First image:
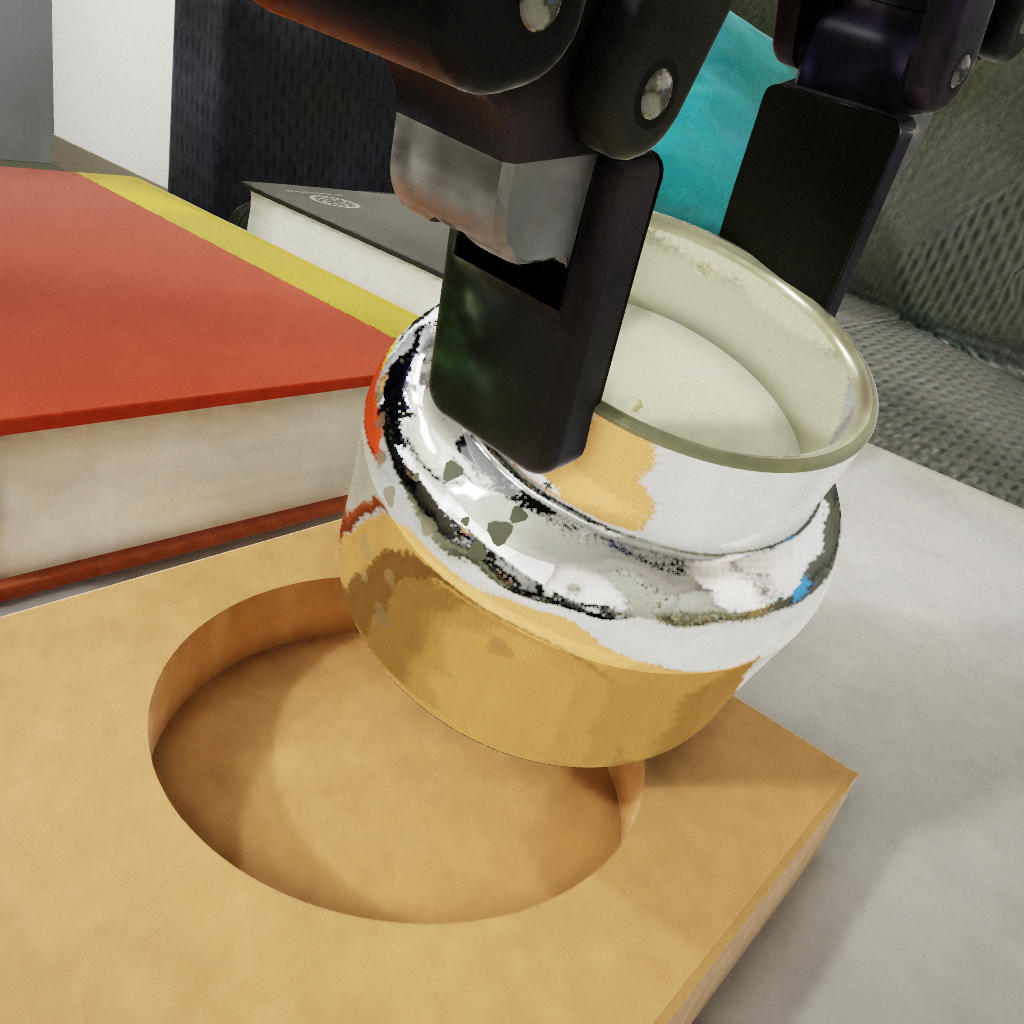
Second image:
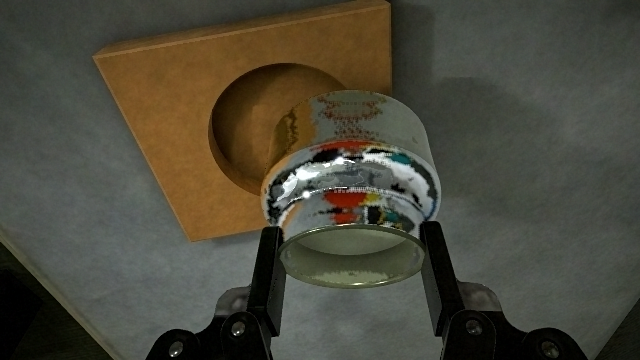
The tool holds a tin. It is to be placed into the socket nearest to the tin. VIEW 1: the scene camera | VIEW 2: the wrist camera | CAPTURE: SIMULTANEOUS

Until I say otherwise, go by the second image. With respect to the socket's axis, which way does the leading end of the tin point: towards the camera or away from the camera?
towards
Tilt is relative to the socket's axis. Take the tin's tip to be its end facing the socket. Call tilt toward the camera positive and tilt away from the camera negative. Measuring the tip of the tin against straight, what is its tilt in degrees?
+16°
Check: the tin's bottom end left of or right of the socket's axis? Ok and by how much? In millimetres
29.8 mm right
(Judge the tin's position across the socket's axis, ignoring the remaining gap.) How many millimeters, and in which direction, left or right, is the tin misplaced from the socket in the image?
29.8 mm, right
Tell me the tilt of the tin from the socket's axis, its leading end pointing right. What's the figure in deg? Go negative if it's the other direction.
11
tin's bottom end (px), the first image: (541, 583)
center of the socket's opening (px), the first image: (409, 709)
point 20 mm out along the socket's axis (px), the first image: (429, 614)
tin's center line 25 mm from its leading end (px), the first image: (588, 494)
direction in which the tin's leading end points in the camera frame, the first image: [-0.30, 0.66, 0.69]
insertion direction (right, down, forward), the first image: [-0.21, 0.87, 0.44]
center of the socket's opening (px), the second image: (287, 140)
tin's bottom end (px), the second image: (347, 147)
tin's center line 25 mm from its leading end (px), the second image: (348, 187)
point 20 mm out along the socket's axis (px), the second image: (289, 159)
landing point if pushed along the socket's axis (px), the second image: (341, 132)
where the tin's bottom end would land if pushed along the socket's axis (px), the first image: (522, 654)
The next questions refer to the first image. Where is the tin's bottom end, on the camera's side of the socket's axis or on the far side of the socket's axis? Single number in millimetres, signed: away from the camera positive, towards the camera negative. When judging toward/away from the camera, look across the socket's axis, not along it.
24.0
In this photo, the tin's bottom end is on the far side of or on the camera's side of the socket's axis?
far side
